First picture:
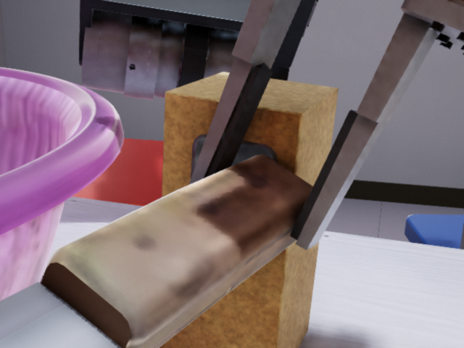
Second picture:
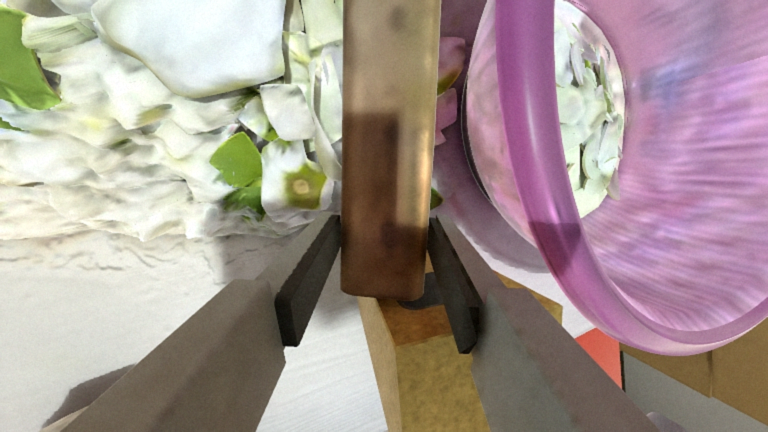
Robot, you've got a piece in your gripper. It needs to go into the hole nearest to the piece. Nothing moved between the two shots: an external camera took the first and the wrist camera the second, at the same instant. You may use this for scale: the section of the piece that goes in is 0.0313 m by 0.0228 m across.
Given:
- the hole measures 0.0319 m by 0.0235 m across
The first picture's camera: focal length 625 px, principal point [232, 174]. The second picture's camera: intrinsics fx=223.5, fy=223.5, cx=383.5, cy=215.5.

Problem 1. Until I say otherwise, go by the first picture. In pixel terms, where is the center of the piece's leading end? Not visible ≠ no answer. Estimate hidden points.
[279, 195]

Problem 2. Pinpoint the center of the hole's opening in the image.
[232, 171]

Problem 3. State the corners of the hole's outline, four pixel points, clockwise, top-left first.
[196, 135], [274, 149], [269, 208], [193, 191]

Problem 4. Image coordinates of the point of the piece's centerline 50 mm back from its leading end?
[212, 237]

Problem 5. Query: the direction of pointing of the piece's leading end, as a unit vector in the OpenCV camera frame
[0.47, -0.22, 0.85]

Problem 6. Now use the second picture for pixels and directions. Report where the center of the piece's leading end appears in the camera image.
[383, 285]

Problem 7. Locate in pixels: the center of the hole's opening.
[435, 286]

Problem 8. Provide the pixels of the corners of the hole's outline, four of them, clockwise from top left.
[389, 281], [455, 268], [490, 291], [407, 310]

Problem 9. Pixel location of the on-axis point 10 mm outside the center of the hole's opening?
[434, 262]

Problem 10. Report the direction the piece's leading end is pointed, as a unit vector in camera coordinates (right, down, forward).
[-0.03, 0.99, 0.16]

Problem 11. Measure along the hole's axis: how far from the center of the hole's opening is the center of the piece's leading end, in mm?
1.8 mm

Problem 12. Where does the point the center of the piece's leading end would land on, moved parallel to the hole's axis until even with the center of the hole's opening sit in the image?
[383, 289]

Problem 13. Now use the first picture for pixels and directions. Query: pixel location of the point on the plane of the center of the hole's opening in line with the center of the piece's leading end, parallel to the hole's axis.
[281, 194]

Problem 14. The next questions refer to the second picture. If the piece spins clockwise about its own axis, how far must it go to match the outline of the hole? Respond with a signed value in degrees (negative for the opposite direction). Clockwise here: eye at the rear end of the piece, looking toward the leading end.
-22

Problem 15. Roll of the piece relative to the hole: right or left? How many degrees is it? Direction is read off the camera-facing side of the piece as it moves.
left, 22°

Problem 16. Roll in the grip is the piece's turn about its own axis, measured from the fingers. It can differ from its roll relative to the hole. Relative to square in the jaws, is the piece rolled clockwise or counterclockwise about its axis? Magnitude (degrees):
clockwise, 7°

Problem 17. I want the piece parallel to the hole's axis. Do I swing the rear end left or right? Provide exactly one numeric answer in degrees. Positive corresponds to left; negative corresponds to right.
7

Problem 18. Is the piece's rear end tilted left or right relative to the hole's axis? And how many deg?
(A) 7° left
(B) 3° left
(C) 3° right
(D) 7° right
D
